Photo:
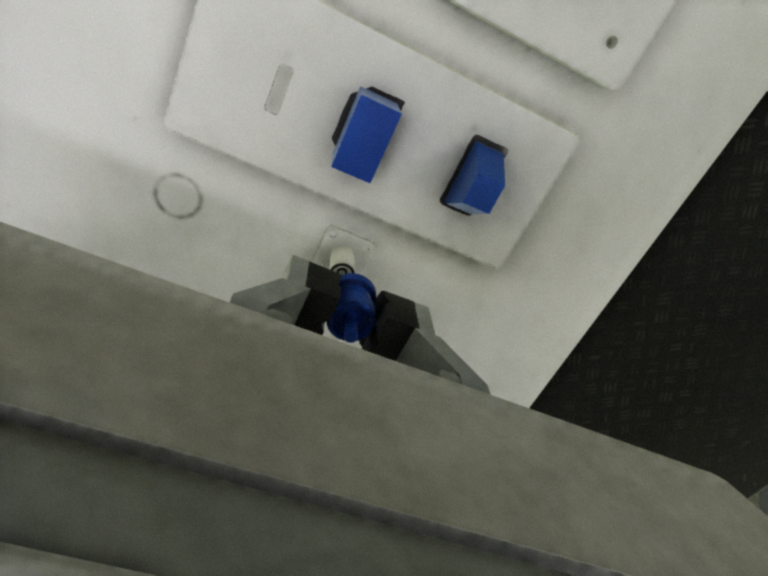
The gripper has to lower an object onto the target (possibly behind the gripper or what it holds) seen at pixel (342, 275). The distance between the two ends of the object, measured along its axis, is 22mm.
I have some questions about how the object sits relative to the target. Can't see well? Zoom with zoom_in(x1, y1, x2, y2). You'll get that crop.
zoom_in(280, 220, 410, 350)
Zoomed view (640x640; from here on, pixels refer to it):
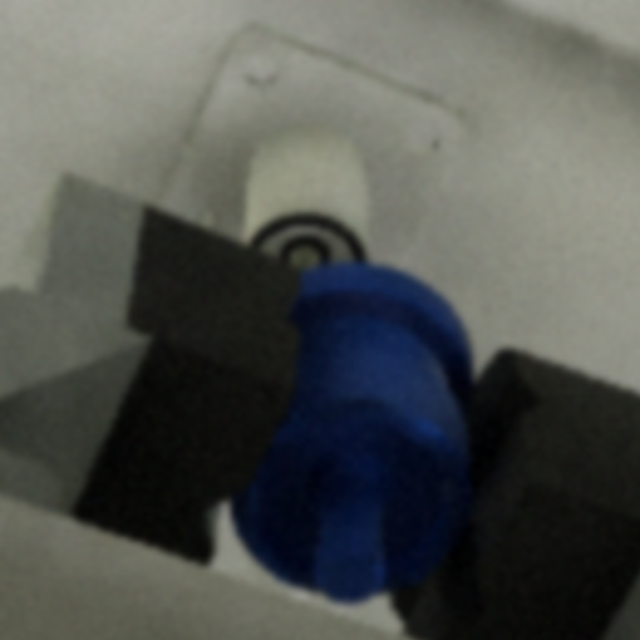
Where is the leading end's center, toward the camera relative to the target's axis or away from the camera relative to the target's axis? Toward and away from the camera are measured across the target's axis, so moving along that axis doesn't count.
toward
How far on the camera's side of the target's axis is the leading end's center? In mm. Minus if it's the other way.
2.2
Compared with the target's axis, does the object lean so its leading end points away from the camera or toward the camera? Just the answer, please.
toward
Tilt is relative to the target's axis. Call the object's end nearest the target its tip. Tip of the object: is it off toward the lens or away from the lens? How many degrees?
Toward the lens, 2°
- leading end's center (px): x=352, y=364
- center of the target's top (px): x=305, y=273
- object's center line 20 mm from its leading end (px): x=349, y=557
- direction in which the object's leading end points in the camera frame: [-0.04, -0.51, 0.86]
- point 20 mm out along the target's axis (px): x=300, y=426
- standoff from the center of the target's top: 16.4 mm
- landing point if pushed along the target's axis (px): x=351, y=243
